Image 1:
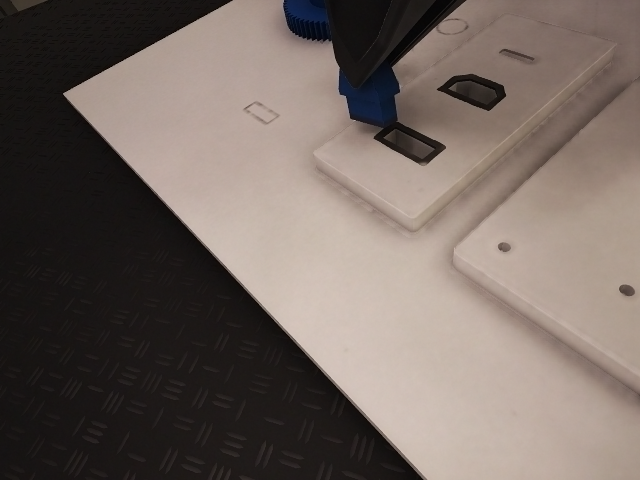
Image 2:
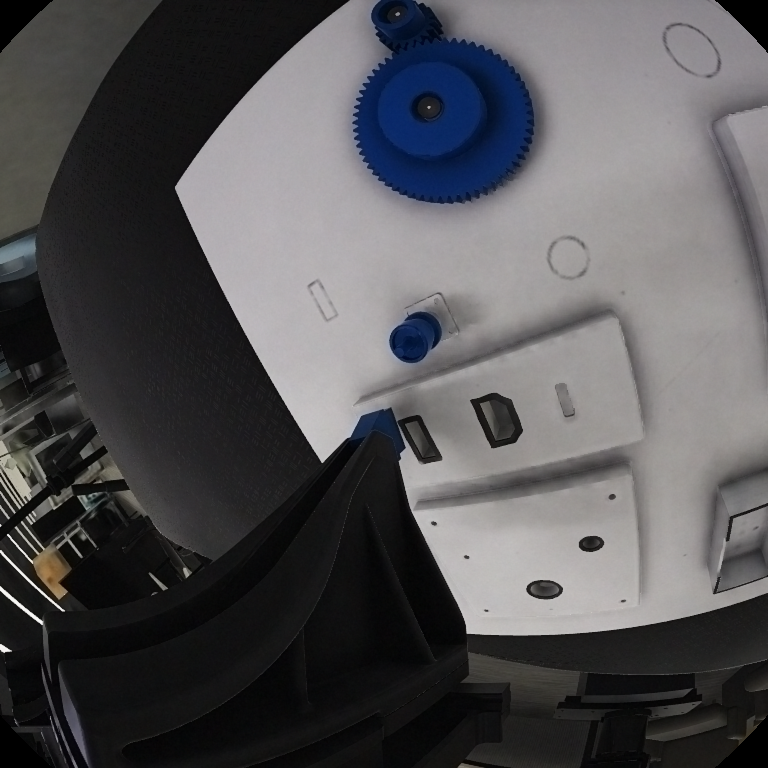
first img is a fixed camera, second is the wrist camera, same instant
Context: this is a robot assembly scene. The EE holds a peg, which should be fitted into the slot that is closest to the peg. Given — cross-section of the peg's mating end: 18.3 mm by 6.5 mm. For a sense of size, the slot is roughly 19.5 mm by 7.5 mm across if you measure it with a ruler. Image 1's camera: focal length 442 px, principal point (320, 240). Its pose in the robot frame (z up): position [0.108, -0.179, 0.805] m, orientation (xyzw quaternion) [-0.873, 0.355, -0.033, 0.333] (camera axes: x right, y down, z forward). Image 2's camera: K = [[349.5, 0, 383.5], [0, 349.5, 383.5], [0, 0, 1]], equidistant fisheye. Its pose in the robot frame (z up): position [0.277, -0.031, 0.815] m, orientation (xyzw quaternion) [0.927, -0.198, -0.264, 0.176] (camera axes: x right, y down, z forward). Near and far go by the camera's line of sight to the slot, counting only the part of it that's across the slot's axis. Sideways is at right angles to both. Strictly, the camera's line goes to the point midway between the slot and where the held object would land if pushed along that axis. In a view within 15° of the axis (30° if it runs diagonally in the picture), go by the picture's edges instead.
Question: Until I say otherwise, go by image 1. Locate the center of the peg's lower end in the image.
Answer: (373, 119)
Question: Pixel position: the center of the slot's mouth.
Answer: (408, 142)
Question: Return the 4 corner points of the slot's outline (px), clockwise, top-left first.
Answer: (381, 137), (395, 126), (437, 147), (422, 159)
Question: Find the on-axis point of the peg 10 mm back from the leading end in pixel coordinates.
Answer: (368, 92)
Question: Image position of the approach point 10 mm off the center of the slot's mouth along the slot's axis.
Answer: (407, 119)
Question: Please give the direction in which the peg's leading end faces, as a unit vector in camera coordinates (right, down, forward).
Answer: [0.23, 0.78, 0.58]
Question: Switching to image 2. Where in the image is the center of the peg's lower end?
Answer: (392, 429)
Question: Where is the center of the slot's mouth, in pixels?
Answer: (420, 440)
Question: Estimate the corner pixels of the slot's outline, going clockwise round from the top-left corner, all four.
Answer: (403, 424), (417, 420), (436, 456), (422, 459)
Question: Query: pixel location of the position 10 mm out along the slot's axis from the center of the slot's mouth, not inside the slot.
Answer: (411, 454)
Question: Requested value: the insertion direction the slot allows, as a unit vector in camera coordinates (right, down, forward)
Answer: [0.42, -0.43, 0.80]
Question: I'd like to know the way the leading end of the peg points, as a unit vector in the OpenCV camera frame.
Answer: [0.42, -0.18, 0.89]
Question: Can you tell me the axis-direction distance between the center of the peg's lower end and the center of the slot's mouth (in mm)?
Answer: 7.4 mm
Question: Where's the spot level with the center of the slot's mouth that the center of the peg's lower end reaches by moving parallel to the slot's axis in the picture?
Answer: (398, 420)
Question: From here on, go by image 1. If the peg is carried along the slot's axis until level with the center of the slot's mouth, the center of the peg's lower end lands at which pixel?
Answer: (375, 136)
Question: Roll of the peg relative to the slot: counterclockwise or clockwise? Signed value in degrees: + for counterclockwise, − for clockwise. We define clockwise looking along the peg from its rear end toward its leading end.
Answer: -2
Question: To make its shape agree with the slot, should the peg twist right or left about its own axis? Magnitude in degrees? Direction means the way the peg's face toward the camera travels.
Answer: Right, 2°
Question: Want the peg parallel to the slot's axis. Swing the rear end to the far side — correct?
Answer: No
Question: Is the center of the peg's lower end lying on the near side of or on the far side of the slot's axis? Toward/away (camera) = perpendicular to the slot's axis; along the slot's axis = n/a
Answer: Far side
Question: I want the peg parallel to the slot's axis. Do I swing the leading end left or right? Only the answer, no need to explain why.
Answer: Left
